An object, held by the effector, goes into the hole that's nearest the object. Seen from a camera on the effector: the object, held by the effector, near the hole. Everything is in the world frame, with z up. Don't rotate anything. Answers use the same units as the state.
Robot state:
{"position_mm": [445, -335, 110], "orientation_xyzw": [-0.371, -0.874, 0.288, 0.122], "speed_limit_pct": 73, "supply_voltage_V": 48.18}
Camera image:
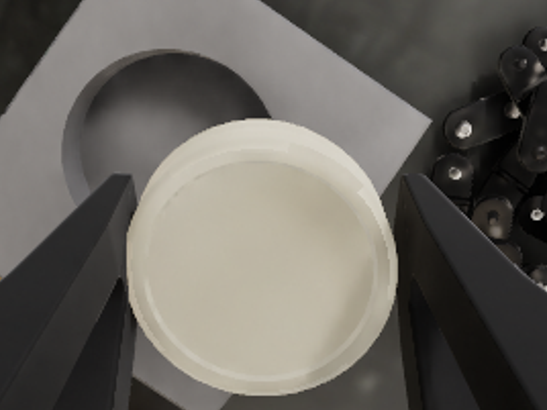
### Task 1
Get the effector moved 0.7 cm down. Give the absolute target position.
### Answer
[445, -335, 103]
